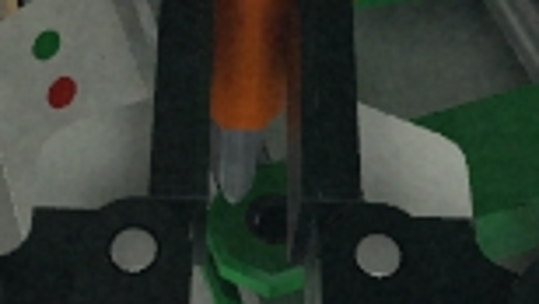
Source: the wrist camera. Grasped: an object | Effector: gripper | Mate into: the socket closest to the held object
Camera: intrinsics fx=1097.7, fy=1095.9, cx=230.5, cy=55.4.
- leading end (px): (234, 196)
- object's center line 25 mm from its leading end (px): (240, 121)
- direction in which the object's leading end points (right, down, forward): [-0.03, 0.57, 0.82]
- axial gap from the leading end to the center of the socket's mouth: 12 mm
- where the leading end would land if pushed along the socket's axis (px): (230, 227)
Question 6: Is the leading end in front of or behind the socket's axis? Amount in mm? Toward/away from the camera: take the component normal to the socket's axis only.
3 mm in front
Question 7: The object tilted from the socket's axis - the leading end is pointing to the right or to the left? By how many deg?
1 degree right
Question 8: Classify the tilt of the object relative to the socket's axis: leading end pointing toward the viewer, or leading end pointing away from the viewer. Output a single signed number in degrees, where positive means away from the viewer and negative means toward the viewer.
0
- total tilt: 1 degree
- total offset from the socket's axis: 8 mm
